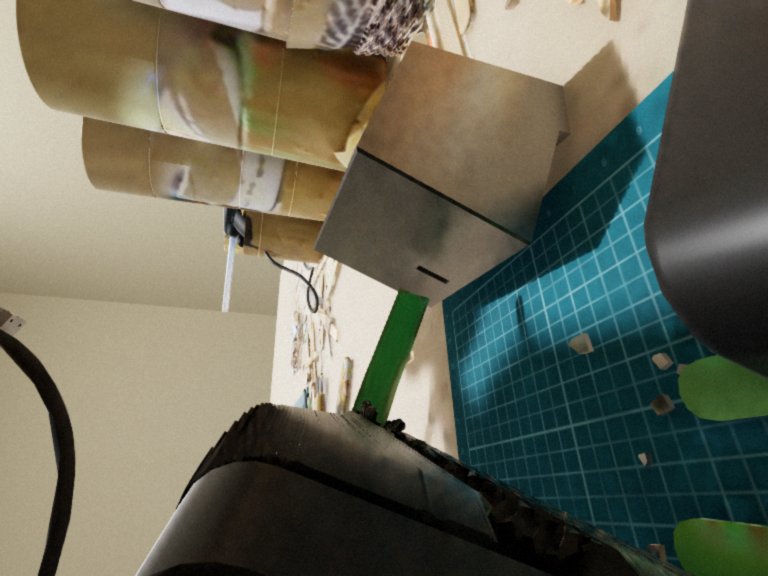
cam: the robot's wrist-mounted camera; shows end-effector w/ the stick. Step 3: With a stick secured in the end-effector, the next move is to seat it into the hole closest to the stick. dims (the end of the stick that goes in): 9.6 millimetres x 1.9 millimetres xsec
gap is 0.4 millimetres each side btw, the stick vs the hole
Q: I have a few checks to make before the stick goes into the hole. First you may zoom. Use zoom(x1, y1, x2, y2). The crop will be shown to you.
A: zoom(310, 230, 510, 430)
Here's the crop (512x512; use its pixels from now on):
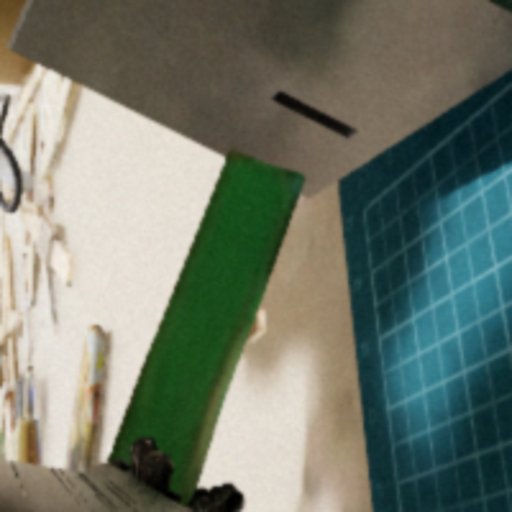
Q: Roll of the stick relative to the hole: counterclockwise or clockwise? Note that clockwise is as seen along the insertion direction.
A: counterclockwise
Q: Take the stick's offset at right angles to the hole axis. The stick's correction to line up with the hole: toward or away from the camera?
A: Toward
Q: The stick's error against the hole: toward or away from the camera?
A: Away
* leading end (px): (267, 162)
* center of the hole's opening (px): (314, 114)
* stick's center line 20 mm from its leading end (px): (208, 320)
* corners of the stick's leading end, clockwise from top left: (231, 144), (307, 174), (303, 180), (228, 150)
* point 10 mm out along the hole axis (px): (287, 189)
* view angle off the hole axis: 62°
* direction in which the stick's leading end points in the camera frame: [0.35, -0.85, 0.40]
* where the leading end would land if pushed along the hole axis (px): (285, 113)
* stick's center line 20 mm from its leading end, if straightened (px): (209, 320)
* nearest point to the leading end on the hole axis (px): (296, 164)
